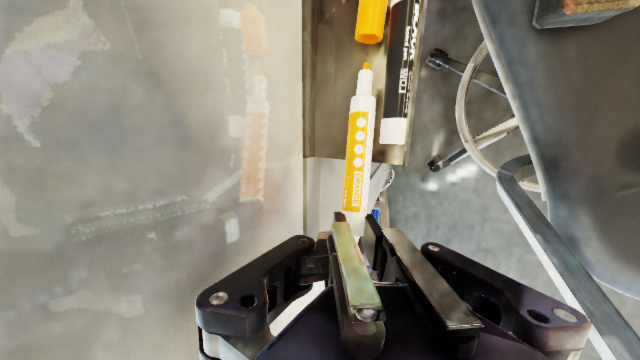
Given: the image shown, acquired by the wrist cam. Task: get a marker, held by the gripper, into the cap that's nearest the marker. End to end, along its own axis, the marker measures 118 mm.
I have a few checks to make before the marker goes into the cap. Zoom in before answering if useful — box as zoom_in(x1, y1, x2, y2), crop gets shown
zoom_in(300, 10, 420, 130)
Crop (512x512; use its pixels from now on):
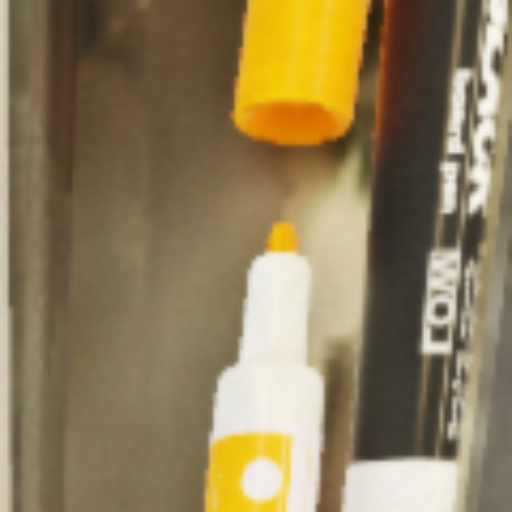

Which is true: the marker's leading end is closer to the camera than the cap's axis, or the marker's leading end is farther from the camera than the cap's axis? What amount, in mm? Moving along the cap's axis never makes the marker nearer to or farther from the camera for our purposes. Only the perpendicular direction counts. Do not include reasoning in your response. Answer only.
farther, 4.7 mm

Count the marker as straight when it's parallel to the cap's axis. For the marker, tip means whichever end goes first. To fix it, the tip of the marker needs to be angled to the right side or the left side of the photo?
It needs to be angled to the right side.

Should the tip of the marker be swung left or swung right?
It should be swung right.

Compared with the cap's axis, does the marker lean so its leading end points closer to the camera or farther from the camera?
farther

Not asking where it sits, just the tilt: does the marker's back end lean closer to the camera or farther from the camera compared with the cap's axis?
closer

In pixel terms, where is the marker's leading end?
[283, 225]

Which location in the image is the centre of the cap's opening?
[291, 122]

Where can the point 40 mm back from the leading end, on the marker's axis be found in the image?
[263, 472]

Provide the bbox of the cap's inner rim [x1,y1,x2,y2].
[246, 103, 337, 140]

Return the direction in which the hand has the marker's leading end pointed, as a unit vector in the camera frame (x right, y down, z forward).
[0.09, -1.00, 0.02]

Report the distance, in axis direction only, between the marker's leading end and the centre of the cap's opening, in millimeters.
13.2 mm

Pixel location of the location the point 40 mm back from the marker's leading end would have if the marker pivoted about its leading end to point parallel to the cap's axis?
[248, 480]

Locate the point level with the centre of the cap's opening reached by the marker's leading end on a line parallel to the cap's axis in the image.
[296, 134]
